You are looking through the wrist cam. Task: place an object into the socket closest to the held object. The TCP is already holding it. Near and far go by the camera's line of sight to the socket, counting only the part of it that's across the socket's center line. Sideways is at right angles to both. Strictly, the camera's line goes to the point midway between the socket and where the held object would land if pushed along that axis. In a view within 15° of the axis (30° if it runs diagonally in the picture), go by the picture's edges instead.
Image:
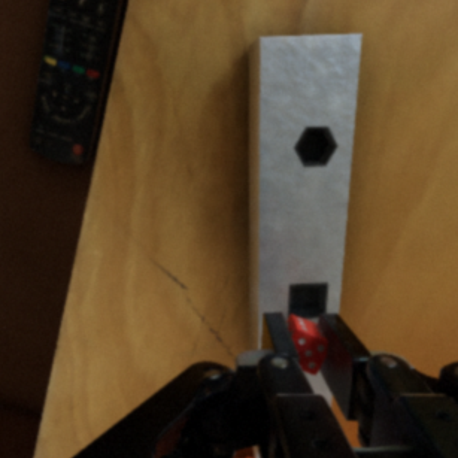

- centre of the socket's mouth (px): (307, 301)
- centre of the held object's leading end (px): (299, 335)
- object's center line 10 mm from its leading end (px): (304, 347)
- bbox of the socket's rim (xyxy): [289, 284, 326, 318]
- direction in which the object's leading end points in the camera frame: [0.00, -0.29, 0.96]
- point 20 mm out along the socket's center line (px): (321, 324)
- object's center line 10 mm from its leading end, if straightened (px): (306, 349)
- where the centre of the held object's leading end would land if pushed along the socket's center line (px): (287, 310)

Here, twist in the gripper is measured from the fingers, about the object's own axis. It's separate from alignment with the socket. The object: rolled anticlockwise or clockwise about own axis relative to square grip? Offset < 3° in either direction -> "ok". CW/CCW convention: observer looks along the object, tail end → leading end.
clockwise

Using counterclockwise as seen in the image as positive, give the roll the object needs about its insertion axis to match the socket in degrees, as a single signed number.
25

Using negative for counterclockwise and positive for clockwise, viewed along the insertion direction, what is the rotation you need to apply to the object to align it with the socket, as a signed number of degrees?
-25°
